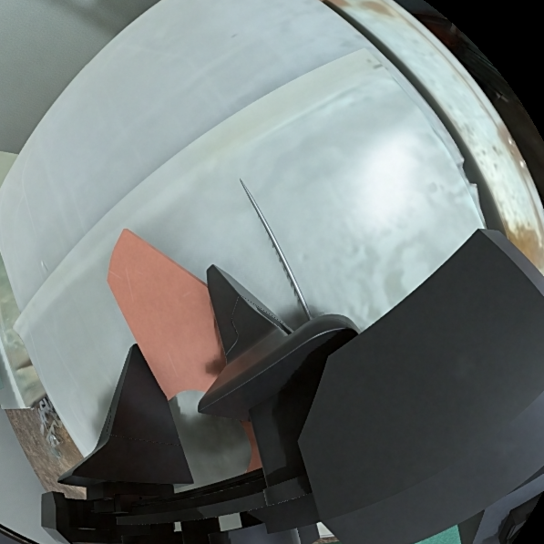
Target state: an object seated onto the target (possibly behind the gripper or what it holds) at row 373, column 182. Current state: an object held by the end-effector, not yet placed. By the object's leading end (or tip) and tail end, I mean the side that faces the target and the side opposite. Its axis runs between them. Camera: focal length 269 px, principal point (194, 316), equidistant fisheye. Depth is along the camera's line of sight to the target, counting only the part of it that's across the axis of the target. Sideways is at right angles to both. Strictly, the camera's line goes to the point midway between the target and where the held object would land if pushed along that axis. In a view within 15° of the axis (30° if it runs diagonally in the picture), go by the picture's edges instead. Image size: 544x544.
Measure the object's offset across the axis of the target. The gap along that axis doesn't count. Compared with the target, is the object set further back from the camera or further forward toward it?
Further forward

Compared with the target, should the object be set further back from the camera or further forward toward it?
Further back

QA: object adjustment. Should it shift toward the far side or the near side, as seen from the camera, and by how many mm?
Far side, 23 mm

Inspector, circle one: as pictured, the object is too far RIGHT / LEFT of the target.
Right
